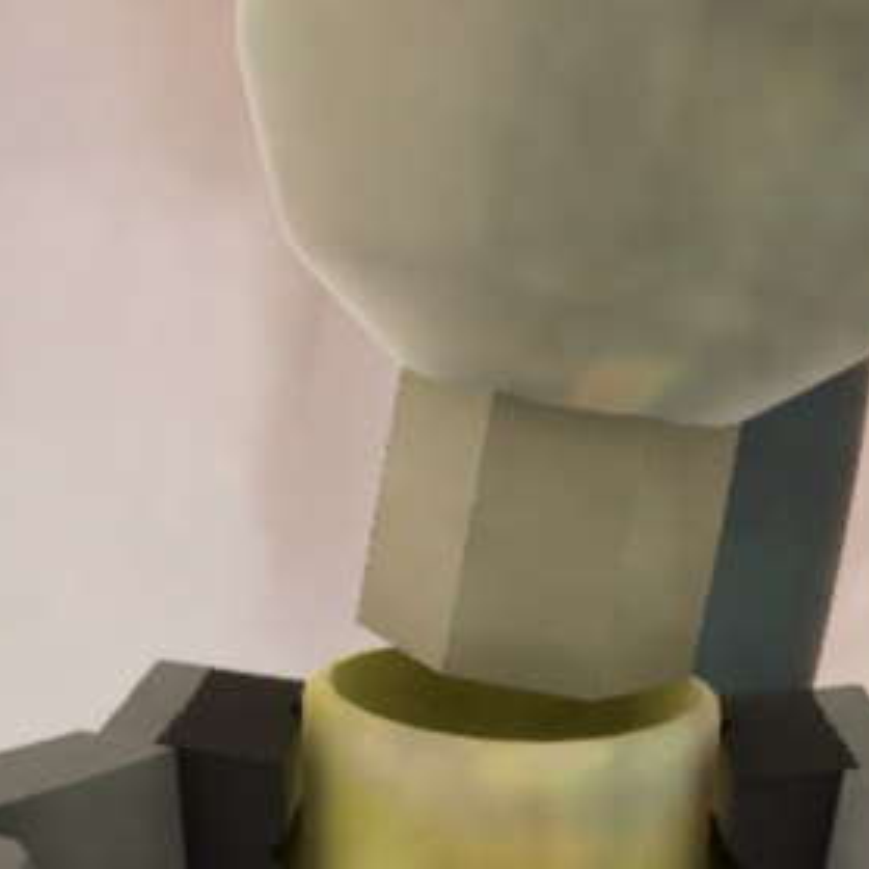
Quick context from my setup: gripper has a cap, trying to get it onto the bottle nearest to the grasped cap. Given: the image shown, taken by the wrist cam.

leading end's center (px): (512, 683)
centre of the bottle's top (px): (525, 637)
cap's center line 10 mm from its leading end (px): (507, 792)
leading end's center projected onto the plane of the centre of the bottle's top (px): (521, 642)
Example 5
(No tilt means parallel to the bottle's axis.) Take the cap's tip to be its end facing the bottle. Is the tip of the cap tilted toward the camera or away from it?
away
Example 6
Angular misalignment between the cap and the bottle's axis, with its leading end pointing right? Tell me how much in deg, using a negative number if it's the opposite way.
-7.5
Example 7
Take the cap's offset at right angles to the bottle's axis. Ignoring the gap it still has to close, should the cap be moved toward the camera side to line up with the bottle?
No
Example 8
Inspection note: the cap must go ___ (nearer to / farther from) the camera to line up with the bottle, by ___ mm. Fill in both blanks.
Farther from, 2 mm
